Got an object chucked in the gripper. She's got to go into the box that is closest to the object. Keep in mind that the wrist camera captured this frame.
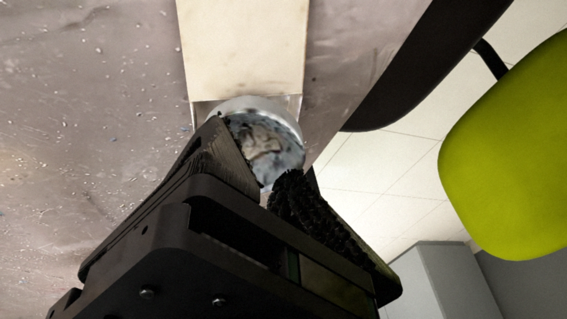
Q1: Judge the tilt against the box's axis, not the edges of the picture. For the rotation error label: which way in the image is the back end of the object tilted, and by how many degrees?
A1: Left, 12°

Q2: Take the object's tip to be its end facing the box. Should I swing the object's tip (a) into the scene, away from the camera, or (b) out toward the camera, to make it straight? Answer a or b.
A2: b

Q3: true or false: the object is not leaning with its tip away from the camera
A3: false

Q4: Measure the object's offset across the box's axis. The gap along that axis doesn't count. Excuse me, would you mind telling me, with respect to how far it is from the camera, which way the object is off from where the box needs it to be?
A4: Too near the camera

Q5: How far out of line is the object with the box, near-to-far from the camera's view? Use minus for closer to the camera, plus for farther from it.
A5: -8.5 mm

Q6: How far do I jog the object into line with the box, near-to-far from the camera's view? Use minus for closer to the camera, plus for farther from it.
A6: +8.5 mm

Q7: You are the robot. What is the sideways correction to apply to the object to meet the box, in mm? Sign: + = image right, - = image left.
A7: -3.8 mm

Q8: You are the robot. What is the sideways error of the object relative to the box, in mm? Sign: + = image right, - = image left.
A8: +3.8 mm
